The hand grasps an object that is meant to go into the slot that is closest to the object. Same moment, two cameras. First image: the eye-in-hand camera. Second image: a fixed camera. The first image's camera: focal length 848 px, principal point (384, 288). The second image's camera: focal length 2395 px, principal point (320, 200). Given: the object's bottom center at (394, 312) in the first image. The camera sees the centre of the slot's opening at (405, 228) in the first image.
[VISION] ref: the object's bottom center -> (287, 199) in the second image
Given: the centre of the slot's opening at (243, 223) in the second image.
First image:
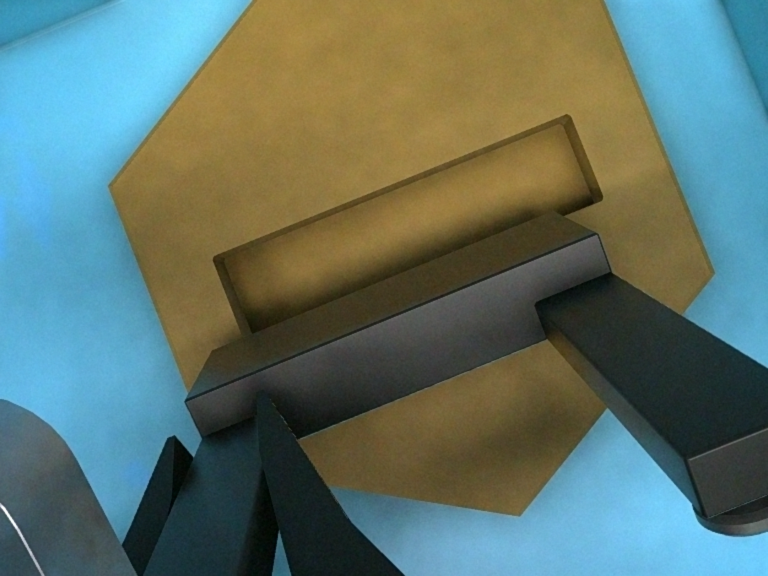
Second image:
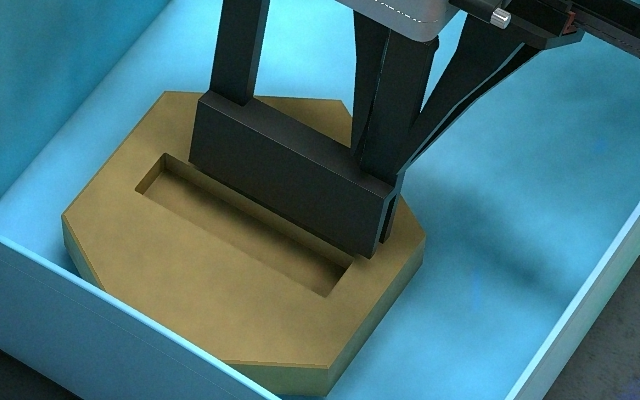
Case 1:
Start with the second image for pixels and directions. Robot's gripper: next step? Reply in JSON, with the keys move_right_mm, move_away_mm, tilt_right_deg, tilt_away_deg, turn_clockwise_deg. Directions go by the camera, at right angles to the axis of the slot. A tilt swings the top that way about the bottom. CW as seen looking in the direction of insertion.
{"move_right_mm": -17.1, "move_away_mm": -9.4, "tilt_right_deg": -7, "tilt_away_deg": -12, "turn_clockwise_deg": 1}
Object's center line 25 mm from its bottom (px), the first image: (401, 342)
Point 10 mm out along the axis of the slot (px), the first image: (404, 225)
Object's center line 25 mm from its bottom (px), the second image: (296, 154)
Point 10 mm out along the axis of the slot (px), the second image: (243, 210)
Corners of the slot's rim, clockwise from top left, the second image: (164, 151), (355, 258), (325, 298), (133, 189)
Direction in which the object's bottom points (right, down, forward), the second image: [-0.15, 0.69, 0.71]
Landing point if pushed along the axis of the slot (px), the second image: (287, 204)
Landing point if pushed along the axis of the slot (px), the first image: (394, 312)

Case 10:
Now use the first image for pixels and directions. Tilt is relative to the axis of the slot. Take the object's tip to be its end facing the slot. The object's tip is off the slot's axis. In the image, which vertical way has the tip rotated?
Up

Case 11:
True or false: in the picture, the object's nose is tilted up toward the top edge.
True
